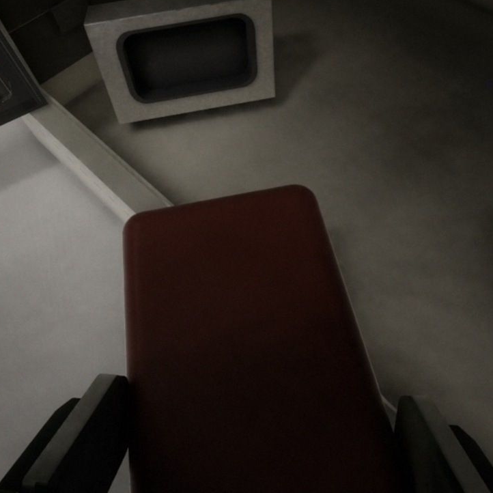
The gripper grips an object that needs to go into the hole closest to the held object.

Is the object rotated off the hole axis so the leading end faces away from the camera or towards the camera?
towards
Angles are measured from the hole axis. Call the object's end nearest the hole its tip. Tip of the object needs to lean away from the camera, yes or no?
Yes
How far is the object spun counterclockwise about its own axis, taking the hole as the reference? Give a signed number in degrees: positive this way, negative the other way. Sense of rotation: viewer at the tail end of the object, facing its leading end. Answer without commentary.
+1
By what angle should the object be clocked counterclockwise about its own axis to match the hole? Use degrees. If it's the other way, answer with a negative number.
-1
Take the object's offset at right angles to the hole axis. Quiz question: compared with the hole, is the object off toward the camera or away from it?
Away from it
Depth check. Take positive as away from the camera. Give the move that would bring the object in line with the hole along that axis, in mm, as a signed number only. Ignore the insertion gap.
-5
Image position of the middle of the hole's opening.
[190, 61]
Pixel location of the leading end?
[220, 216]
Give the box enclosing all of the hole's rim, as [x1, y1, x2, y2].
[118, 15, 253, 102]
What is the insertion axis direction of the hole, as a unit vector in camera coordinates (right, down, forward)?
[-0.17, -0.71, 0.68]
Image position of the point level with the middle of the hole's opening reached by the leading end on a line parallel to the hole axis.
[191, 69]
